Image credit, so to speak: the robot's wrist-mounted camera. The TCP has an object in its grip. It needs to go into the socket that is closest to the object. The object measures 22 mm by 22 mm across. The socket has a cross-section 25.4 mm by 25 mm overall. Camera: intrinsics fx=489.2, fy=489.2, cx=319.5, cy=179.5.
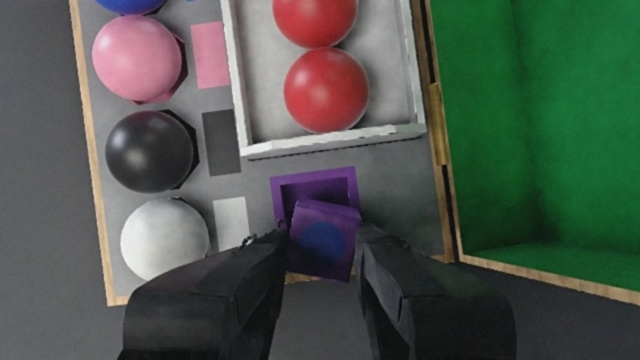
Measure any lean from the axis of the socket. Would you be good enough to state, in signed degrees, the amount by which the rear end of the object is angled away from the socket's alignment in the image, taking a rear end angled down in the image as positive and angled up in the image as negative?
+5°
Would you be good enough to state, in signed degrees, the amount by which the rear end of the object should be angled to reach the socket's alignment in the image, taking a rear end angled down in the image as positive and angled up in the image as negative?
-5°
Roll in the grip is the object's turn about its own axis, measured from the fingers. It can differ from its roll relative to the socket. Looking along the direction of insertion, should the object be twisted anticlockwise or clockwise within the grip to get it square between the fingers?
anticlockwise
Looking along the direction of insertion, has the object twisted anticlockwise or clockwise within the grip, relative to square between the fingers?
clockwise
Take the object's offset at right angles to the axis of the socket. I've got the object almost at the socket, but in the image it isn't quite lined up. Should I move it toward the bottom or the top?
top
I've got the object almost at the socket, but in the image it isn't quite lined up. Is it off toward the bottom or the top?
bottom
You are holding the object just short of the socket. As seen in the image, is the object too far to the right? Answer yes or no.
Yes
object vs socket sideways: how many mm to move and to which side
2.0 mm, left
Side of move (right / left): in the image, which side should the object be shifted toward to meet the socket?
Left
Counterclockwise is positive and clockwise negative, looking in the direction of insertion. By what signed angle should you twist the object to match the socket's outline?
+18°
